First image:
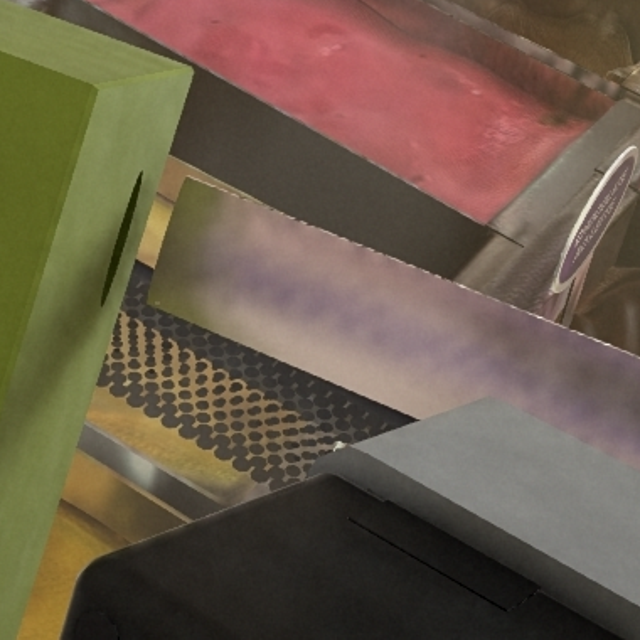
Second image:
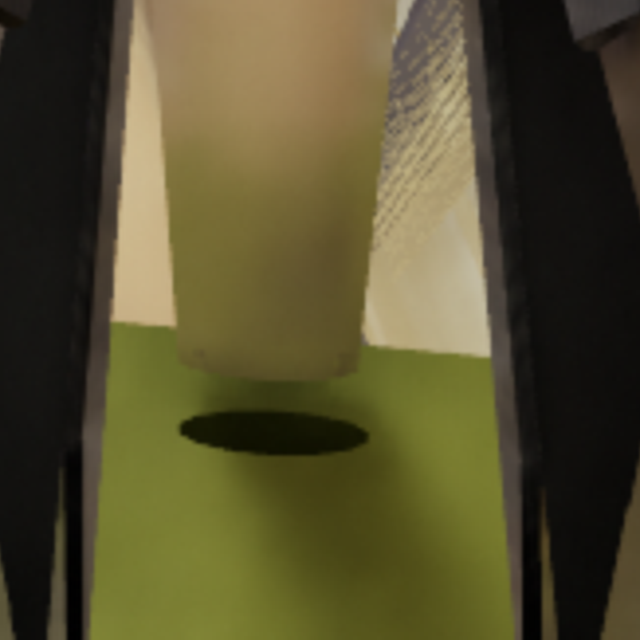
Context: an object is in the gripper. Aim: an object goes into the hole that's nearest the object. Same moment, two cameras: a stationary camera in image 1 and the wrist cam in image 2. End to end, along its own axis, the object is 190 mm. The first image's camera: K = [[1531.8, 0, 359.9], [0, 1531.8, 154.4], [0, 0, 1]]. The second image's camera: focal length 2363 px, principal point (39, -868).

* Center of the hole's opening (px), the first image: (121, 239)
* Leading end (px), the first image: (167, 240)
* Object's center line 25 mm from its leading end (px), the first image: (360, 319)
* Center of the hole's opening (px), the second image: (273, 432)
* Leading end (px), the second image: (267, 362)
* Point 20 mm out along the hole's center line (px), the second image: (273, 345)
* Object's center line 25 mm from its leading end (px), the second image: (269, 272)
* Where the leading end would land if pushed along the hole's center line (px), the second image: (267, 379)
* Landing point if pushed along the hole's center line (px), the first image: (136, 228)
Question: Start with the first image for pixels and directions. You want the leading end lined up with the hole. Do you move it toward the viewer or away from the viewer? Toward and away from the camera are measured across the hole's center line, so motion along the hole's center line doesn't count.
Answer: Toward
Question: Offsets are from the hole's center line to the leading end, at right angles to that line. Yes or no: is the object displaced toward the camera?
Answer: No
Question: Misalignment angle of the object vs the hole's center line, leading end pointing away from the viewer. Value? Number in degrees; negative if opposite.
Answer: +5
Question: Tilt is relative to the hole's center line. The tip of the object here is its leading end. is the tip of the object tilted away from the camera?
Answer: yes
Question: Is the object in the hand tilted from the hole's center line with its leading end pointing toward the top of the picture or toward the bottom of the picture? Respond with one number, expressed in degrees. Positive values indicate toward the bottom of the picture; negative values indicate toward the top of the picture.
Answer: -2
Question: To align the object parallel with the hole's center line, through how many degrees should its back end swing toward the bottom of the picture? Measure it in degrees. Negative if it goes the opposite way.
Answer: -2
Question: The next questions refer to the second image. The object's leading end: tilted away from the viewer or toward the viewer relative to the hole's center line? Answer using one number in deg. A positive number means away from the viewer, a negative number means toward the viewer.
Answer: +5
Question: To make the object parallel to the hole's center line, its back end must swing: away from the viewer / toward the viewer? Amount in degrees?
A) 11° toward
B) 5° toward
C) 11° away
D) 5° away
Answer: D
